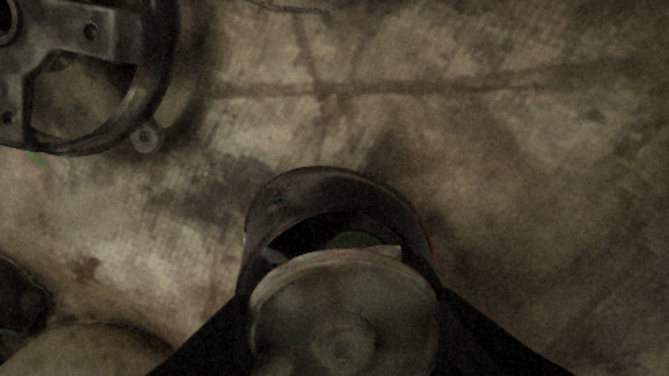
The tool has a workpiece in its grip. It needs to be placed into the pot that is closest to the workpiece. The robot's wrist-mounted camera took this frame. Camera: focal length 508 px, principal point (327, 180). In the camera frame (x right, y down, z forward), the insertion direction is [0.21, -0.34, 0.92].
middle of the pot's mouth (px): (343, 317)
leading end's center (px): (342, 326)
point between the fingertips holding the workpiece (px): (342, 314)
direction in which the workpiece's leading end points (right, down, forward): [-0.03, -0.41, 0.91]
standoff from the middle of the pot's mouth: 36 mm
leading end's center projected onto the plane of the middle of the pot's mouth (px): (365, 251)
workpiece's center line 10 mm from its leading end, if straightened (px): (333, 355)
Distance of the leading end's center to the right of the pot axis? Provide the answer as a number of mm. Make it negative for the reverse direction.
0
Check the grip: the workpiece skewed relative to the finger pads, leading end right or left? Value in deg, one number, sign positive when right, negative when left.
-1.2
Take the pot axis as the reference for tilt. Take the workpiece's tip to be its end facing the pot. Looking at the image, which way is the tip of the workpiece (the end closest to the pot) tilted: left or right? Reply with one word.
left
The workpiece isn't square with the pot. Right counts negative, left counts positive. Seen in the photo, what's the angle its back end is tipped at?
-14.6°
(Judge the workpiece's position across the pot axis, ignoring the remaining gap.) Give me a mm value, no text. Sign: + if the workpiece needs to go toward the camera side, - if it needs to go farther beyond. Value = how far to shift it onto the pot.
-25
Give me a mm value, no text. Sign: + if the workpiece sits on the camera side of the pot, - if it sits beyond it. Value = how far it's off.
25
